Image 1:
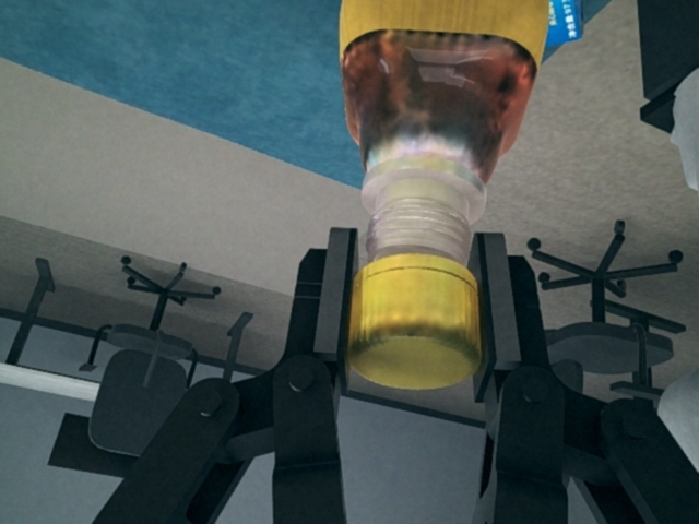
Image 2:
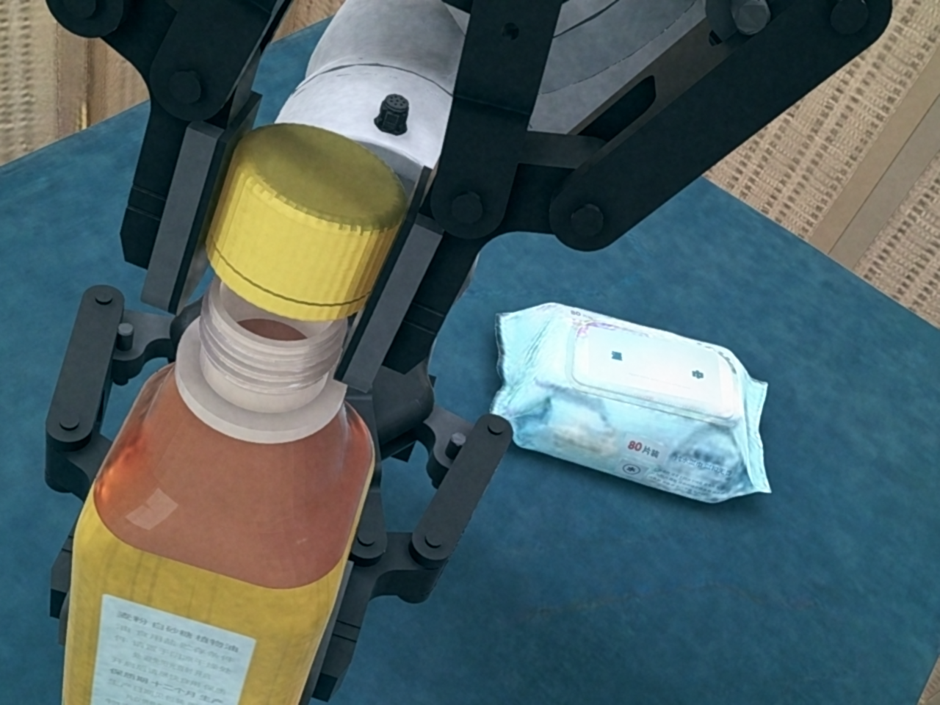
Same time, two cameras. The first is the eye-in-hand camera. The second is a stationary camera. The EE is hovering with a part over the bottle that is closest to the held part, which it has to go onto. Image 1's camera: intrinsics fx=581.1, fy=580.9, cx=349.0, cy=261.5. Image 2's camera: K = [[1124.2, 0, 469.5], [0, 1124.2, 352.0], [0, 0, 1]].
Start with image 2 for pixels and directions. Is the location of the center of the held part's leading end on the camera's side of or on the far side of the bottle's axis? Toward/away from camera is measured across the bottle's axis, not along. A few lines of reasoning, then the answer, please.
Image 2: leading end at (289, 266), bottle at (279, 296)
Image 1: leading end at (414, 287), bottle at (415, 266)
Let g be the gap along the axis, d the offset away from image 2's camera, and s the offset to the right in image 2
s ≈ 0.6 mm
In image 2 it looks 5.8 mm out along the axis: 0.71 g + 0.71 d = 5.8
In image 1 it looks 5.1 mm out along the axis: 0.91 g - 0.41 d - 0.06 s = 5.1
Solving: g = 6.4 mm, d = 1.7 mm
Answer: Far side
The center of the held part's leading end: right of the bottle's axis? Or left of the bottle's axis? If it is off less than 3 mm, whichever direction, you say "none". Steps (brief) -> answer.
Leading end at (289, 266), bottle at (279, 296)
Gap along the axis ≈ 6.4 mm
Pushed straight on, it lands at (284, 290)
Its miss has a component of 3.1 px right
Scale that way ≈ 5.52 px/mm
Offset = 3.1 / 5.52 = 0.6 mm
Answer: none
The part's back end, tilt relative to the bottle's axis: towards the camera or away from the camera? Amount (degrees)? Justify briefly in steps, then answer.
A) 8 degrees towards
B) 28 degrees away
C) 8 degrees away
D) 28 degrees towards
Leading end at (289, 266)
20 mm back along its center line: (323, 176)
If it were straight, that would be at (308, 182)
The difference has a component of 10.8 px away from the camera
At about 3.75 px/mm, that's 10.8 / 3.75 = 2.9 mm
Its back end leans asin(2.9 / 20) = 8° that way, so its leading end points towards the camera
Answer: C
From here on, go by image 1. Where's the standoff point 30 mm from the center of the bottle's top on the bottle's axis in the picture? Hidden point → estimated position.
(401, 381)
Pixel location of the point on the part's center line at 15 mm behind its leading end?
(413, 341)
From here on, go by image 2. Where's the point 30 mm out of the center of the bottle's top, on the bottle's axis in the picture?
(307, 171)
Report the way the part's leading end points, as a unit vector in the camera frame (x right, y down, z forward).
[-0.38, 0.72, 0.58]
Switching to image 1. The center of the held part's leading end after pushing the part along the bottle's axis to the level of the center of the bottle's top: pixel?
(416, 263)
